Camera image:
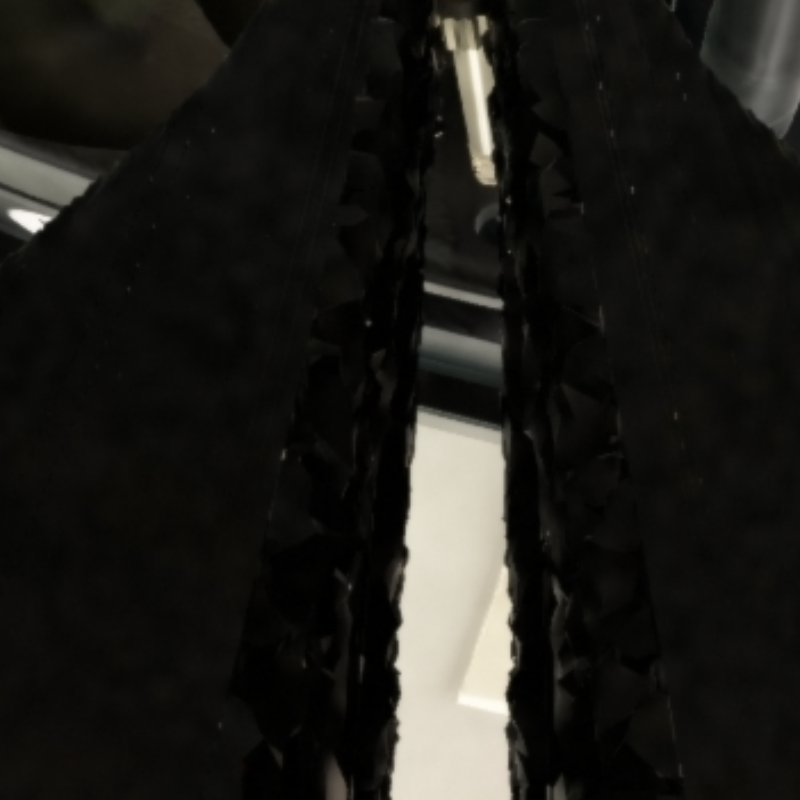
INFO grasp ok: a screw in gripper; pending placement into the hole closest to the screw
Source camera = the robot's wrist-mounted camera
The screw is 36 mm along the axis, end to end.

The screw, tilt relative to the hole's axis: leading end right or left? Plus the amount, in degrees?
0°
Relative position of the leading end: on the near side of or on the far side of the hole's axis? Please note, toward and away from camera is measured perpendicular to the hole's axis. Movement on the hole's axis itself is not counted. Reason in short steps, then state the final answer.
Leading end at (492, 170), hole at (499, 224)
Gap along the axis ≈ 1.2 mm
Pushed straight in, it lands at (493, 174)
Its miss has a component of 50.1 px to the far side
Scale that way ≈ 9.88 px/mm
Offset = 50.1 / 9.88 = 5.1 mm
Answer: far side
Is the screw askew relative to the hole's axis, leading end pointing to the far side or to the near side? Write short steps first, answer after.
If it were straight, the screw would be seen about 20° from end-on
It's seen about 24° from end-on
Its rear end leans 24 - 20 = 4° to the far side, so its leading end points to the near side
Answer: near side
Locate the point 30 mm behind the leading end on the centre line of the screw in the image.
(467, 11)
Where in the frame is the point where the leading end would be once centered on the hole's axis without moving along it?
(499, 220)
